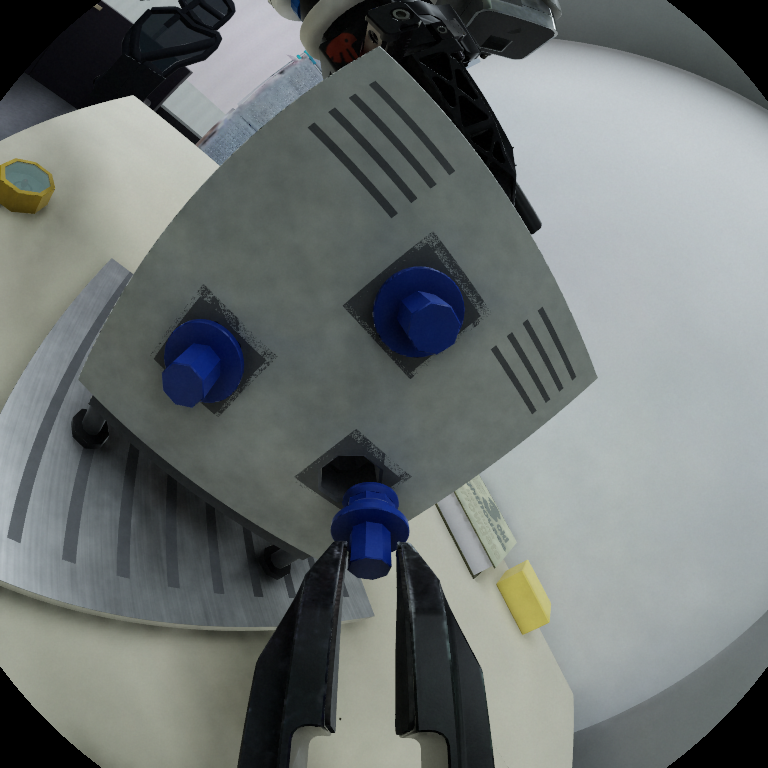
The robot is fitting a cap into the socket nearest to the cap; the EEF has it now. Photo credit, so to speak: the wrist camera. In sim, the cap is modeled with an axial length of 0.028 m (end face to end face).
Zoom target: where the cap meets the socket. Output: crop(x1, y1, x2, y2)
crop(270, 400, 480, 610)
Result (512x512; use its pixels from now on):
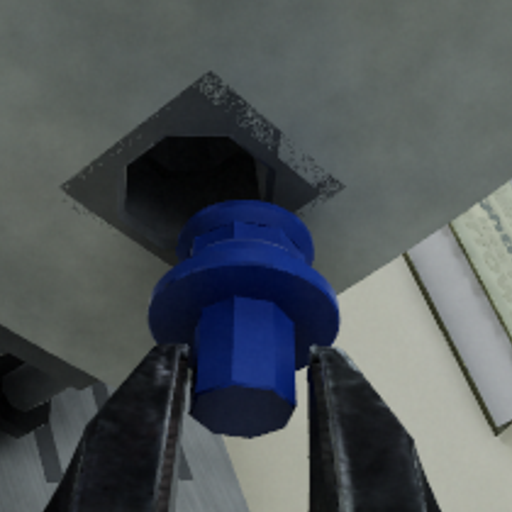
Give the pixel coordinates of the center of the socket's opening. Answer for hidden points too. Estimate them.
x=194, y=195
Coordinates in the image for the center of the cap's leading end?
x=245, y=239
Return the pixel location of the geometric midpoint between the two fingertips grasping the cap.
x=239, y=356
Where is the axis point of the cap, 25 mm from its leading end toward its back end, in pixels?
x=242, y=391
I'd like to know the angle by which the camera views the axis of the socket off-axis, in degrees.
43°
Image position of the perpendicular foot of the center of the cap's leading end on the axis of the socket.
x=195, y=212
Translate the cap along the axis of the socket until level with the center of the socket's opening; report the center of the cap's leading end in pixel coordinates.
x=243, y=222
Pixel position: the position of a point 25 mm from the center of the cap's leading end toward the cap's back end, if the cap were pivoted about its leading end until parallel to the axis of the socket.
x=268, y=393
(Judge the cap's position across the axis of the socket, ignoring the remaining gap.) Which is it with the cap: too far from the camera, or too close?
Too far from the camera, 6 mm.
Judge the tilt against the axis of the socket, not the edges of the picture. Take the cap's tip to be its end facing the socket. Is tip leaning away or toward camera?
away
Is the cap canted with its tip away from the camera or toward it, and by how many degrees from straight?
Tip away from the camera, 2°
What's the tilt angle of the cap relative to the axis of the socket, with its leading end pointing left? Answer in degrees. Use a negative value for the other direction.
-6
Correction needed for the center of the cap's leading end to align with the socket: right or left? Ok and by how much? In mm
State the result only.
Left, 6 mm
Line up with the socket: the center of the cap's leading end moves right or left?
Left
